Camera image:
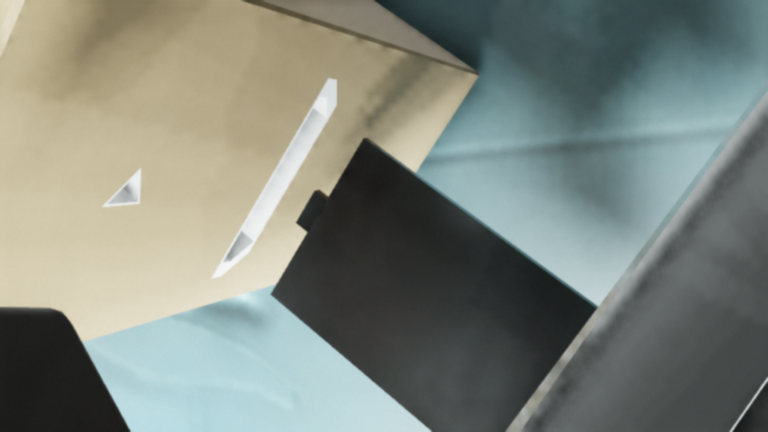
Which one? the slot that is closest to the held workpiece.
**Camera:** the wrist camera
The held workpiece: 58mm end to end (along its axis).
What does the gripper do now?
It's lined up and straight, so guide it straight in.
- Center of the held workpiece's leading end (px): (307, 206)
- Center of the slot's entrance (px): (279, 182)
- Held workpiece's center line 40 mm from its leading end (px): (522, 375)
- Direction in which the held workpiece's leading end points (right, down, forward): [-0.76, -0.58, 0.28]
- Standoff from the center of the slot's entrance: 6.1 mm
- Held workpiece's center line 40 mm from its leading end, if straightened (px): (519, 379)
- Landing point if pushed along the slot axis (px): (279, 182)
